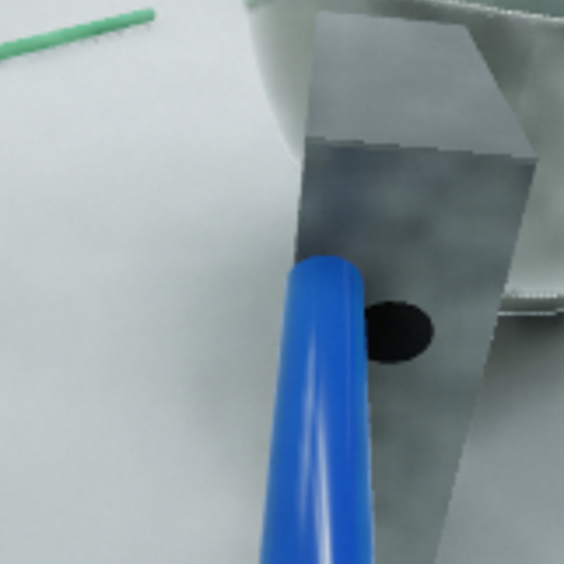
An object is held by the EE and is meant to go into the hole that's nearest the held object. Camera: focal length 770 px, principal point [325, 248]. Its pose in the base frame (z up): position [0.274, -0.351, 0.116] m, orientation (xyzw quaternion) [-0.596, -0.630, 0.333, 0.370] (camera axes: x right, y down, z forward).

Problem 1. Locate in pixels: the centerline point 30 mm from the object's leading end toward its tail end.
[313, 539]
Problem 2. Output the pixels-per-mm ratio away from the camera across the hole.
7.1
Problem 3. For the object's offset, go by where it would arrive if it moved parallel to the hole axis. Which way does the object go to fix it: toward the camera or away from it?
Away from the camera, 9.1 mm.
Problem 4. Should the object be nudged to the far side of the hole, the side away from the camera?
Yes
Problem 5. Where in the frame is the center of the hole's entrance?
[390, 333]
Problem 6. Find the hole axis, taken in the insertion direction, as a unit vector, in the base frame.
[-1.00, 0.00, 0.00]
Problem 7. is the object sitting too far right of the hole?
no
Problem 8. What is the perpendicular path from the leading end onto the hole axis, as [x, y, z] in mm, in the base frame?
[0.0, 8.1, -8.2]
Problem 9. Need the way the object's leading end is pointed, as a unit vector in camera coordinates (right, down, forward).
[0.02, -0.58, 0.82]
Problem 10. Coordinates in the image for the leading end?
[324, 283]
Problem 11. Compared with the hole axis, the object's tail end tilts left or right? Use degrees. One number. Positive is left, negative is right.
1
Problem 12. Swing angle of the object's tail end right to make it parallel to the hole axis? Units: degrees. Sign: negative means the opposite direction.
1
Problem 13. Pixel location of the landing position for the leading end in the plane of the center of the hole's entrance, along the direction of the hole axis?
[324, 267]
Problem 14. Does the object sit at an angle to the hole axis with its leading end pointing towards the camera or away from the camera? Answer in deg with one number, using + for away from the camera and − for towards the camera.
-5
